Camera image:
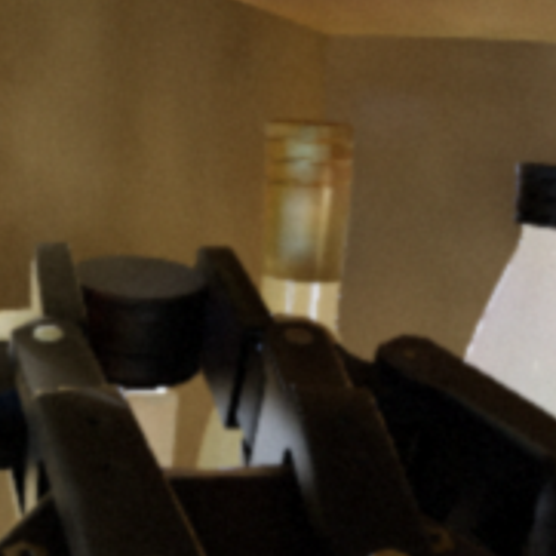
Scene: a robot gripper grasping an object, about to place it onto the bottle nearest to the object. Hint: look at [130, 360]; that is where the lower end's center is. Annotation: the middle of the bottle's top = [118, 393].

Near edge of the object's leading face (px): [129, 391]
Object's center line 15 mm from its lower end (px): [135, 293]
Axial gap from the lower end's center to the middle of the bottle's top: 6.7 mm
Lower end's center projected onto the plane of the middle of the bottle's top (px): [128, 390]
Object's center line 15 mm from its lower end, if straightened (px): [134, 290]

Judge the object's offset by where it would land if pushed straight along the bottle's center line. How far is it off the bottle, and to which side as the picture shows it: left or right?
2.2 mm to the right

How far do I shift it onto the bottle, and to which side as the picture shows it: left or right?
2.2 mm to the left

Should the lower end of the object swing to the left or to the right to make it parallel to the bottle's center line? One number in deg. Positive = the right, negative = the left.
1

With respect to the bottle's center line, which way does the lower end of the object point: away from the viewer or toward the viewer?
Away

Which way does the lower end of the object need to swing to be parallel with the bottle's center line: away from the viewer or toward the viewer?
Toward
